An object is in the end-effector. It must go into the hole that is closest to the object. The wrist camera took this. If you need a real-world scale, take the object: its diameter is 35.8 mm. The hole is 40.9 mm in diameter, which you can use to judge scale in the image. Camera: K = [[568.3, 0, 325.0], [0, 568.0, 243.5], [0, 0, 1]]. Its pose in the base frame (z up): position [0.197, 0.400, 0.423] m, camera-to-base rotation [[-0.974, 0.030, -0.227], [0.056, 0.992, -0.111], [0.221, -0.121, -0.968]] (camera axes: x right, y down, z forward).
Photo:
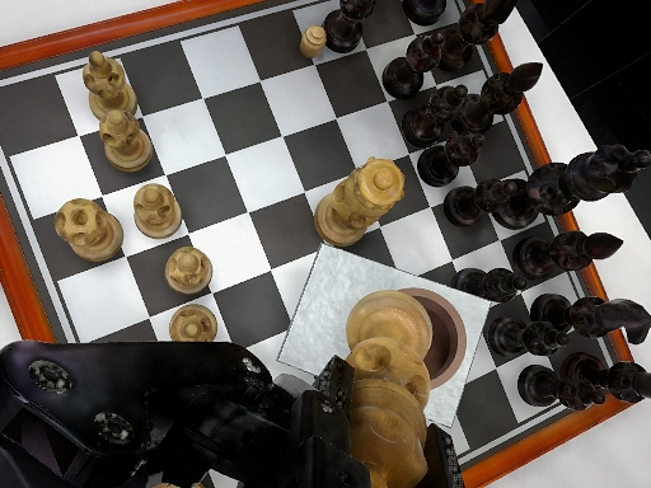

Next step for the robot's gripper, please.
Tilt the object's rear end 3 deg right and 25 deg up in the image, pivoting on its leading end. Move the object 11.7 mm right and 2.2 mm down in the image. Then guide it straight in.

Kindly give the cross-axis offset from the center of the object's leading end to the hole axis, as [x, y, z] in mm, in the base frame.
[-10.9, 2.7, 4.0]

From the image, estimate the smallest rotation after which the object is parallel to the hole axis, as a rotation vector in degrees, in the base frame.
[23, -4, -8]

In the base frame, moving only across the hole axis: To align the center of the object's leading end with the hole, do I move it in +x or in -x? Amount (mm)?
10.9 mm -x

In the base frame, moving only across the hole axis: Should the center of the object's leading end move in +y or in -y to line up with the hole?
+y
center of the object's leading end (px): [388, 329]
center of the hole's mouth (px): [414, 338]
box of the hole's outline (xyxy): [370, 295, 458, 383]
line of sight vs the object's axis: 21 deg
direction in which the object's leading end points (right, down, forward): [0.15, -0.21, 0.97]

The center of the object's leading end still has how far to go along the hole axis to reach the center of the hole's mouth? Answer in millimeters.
Unclear when looking along the axis: roughly 29 to 57 mm. A side view would help.
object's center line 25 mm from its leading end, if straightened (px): [388, 325]
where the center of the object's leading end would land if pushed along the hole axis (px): [389, 334]
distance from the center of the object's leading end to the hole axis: 11.9 mm
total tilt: 25 deg
